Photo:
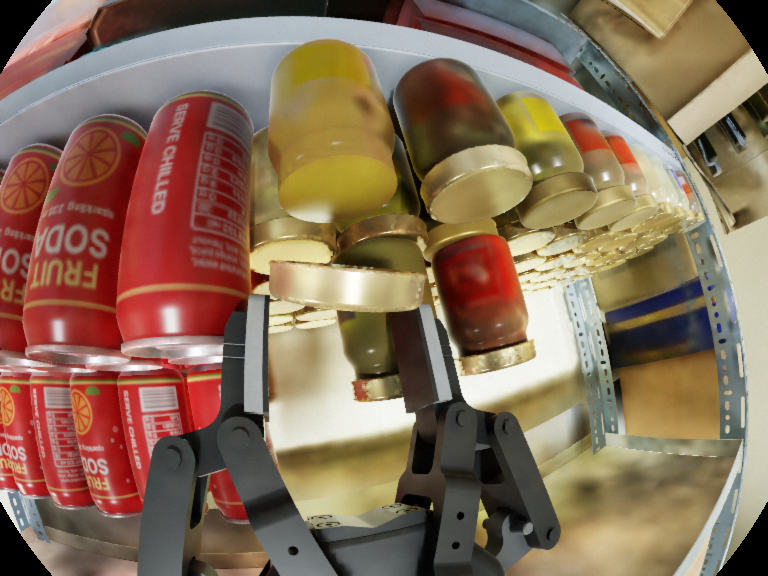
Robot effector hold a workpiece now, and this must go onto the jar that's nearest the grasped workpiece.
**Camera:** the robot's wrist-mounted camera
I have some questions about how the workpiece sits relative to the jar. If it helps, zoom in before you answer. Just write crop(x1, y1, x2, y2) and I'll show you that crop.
crop(230, 110, 490, 370)
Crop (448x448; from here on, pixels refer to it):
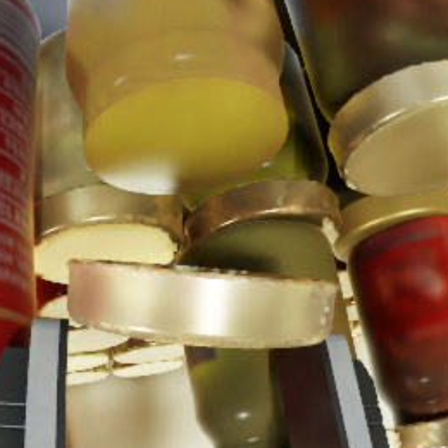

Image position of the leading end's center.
(203, 269)

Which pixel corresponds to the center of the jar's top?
(187, 145)

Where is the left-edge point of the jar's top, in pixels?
(85, 163)

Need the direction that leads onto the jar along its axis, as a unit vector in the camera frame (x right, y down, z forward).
[-0.19, -0.95, 0.24]

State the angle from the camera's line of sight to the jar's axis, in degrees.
57°

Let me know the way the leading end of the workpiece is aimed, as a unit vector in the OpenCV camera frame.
[0.09, -0.99, -0.08]

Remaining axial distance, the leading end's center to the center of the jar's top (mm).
28 mm

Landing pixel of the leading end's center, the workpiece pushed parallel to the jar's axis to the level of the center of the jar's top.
(184, 144)

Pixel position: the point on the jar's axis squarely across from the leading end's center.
(206, 269)

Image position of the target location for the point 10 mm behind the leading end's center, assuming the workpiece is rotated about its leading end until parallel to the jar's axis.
(211, 320)

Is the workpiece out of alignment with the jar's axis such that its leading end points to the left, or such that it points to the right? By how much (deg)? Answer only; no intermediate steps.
Right, 14°

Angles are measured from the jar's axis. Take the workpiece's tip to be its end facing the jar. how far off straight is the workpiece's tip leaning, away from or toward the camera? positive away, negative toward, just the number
-20°

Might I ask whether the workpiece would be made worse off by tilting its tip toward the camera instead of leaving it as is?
Yes
